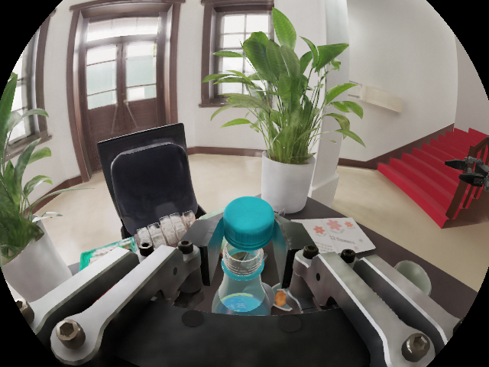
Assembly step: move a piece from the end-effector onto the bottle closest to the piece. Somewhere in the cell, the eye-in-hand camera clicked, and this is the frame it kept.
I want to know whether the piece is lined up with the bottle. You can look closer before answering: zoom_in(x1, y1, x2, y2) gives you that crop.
zoom_in(190, 170, 290, 270)
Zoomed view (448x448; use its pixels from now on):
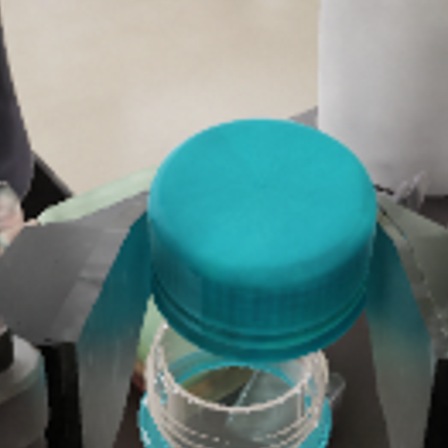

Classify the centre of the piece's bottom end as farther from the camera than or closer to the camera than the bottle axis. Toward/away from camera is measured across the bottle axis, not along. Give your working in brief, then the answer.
Bottom at (260, 269), bottle at (237, 350)
Gap along the axis ≈ 7.9 mm
Pushed straight on, it lands at (258, 308)
Its miss has a component of 43.2 px farther from the camera
Scale that way ≈ 4.89 px/mm
Offset = 43.2 / 4.89 = 8.8 mm
Answer: Farther

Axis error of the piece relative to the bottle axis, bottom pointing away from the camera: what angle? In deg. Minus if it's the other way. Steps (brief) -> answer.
Bottom at (260, 269)
10 mm back along its center line: (262, 224)
If it were straight, that would be at (262, 215)
The difference has a component of 8.5 px closer to the camera
At about 4.58 px/mm, that's 8.5 / 4.58 = 1.9 mm
Its tail end leans asin(1.9 / 10) = 11° that way, so its bottom points farther from the camera
Answer: 11
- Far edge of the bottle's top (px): (240, 291)
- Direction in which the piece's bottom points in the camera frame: [-0.01, 0.79, 0.61]
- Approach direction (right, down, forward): [-0.02, 0.89, 0.46]
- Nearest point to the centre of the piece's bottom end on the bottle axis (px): (238, 311)
